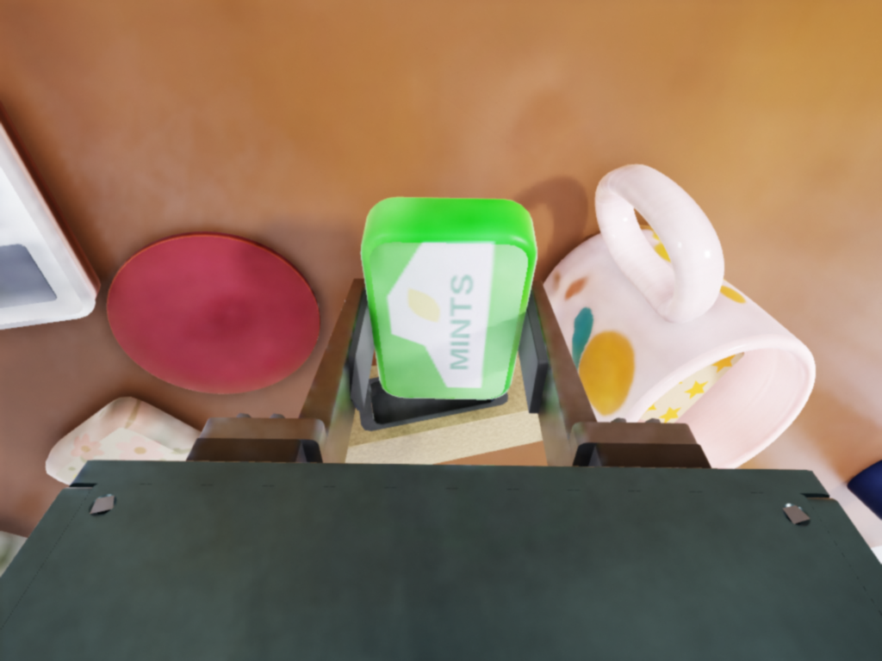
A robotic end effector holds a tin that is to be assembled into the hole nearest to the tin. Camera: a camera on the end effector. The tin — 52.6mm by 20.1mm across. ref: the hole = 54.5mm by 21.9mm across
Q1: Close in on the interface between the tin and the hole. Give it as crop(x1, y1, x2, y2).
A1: crop(220, 120, 560, 460)
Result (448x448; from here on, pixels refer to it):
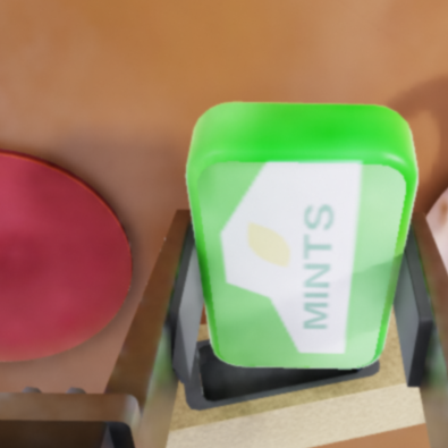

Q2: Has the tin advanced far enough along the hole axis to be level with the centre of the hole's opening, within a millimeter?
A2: no

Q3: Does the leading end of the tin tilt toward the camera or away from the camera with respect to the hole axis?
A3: toward

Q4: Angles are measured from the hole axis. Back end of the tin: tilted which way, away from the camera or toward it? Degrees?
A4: Away from the camera, 2°
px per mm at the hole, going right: 2.9

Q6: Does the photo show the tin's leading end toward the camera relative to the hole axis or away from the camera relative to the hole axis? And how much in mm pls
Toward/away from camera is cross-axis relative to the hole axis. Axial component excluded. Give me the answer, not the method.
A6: toward, 3 mm

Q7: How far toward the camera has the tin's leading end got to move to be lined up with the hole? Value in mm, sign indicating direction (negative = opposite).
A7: -3
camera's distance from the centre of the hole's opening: 21.9 cm

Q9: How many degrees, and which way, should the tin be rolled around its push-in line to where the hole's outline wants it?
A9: 14° counterclockwise.

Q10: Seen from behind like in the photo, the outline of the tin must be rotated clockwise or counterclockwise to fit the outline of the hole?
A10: counterclockwise
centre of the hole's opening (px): [279, 359]
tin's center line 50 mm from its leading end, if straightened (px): [299, 241]
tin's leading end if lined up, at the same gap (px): [278, 338]
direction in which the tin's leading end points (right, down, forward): [-0.01, 0.66, 0.75]
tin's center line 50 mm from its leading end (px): [300, 235]
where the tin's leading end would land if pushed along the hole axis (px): [296, 365]
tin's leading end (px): [297, 345]
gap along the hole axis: 13 mm

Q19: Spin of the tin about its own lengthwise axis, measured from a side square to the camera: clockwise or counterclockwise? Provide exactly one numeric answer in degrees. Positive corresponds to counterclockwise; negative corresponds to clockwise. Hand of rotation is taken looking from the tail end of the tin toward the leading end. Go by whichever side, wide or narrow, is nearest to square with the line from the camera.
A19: 1
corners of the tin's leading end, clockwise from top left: [233, 320], [361, 323], [364, 371], [228, 368]
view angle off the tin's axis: 35°
